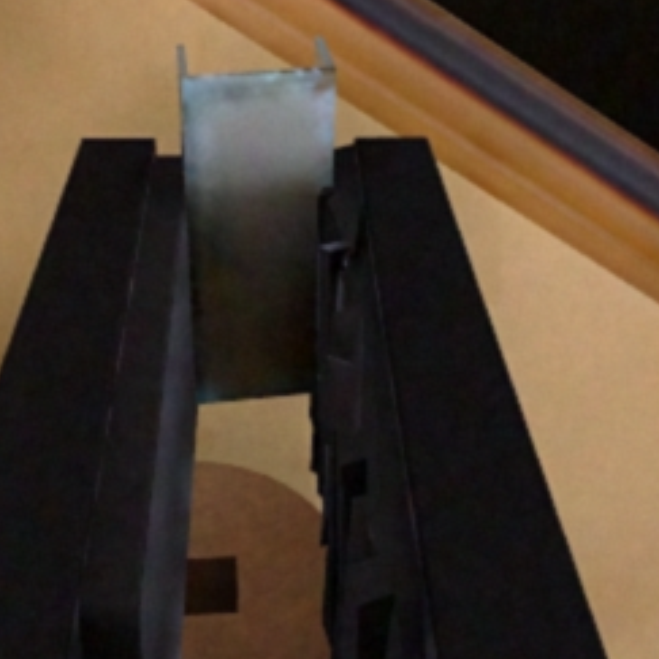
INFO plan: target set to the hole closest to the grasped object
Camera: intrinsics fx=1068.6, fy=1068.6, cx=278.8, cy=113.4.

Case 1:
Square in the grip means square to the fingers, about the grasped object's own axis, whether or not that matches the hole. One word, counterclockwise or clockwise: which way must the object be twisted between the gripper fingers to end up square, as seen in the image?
clockwise
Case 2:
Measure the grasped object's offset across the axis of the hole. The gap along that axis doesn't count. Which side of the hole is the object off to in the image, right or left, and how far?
Right, 8.9 mm
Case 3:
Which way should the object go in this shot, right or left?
It should go left.
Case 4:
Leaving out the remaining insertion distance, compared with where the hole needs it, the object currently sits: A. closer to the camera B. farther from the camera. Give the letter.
B
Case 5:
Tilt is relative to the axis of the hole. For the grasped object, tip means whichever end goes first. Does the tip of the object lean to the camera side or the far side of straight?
It leans to the far side, by 4°.
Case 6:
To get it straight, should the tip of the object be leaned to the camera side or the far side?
Lean it 4° to the camera side.
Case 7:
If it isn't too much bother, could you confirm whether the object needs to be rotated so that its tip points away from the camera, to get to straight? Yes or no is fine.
No
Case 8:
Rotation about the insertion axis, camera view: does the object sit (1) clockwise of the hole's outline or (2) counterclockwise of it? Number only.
2
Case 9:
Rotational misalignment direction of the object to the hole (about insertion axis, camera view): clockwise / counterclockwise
counterclockwise
